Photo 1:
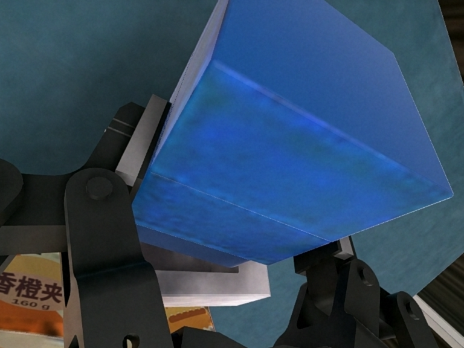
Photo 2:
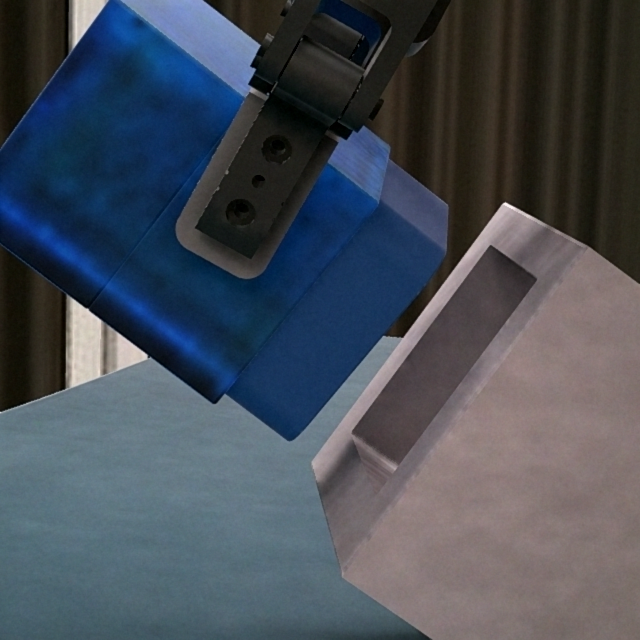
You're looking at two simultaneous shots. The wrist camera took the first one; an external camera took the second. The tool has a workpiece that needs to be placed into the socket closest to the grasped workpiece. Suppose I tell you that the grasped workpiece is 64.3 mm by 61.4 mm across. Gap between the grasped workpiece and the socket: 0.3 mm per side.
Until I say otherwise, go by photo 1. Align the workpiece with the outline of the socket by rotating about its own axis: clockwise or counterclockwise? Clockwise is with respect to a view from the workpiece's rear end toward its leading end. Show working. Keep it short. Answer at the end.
Across its leading end, its midline runs from [139, 177] to [247, 217]
Matched to the socket, that would run from [136, 188] to [247, 207]
So it's rolled about 11° clockwise
Answer: Counterclockwise

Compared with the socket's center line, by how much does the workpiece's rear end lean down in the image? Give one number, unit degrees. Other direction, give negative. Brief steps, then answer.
Leading end at [197, 198]
50 mm back along its center line: [248, 147]
If it were straight, that would be at [244, 143]
The difference has a component of 2.6 px down in the image
At about 2.02 px/mm, that's 2.6 / 2.02 = 1.3 mm
Its rear end leans asin(1.3 / 50) = 1° that way, so its leading end points up in the image
Answer: 1

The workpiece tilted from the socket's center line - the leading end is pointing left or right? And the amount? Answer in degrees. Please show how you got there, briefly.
Leading end at [197, 198]
50 mm back along its center line: [248, 147]
If it were straight, that would be at [244, 143]
The difference has a component of 3.5 px right
At about 2.41 px/mm, that's 3.5 / 2.41 = 1.5 mm
Its rear end leans asin(1.5 / 50) = 2° that way, so its leading end points left
Answer: Left, 2°

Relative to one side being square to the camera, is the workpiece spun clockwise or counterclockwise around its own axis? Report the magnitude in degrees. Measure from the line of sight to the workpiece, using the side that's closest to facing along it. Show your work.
Across its leading end, its midline runs from [139, 177] to [247, 217]
Square to the camera, that would run from [155, 157] to [239, 239]
So it's rolled about 28° counterclockwise
Answer: Counterclockwise, 28°

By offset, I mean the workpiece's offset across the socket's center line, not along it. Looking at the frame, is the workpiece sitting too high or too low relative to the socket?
Too high

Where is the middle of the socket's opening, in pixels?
[184, 214]

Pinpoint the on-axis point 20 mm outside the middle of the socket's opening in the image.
[197, 199]

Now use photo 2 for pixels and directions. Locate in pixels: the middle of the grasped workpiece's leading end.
[372, 320]

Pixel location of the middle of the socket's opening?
[436, 361]

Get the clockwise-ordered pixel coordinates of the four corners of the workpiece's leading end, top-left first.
[449, 199], [449, 262], [287, 454], [308, 369]

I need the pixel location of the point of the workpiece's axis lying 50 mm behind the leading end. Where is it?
[209, 195]

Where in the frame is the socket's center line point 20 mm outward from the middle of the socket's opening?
[371, 314]

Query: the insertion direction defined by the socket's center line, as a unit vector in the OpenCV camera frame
[0.80, 0.57, 0.15]

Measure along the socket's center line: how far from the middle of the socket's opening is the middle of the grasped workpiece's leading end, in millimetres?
18.9 mm

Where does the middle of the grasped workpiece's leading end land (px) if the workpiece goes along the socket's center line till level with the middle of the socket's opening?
[434, 364]

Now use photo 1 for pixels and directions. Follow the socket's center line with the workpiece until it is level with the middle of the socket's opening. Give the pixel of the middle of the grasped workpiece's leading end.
[185, 213]

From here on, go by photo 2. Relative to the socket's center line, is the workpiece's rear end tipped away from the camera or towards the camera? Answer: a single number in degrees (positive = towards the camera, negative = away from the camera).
-1
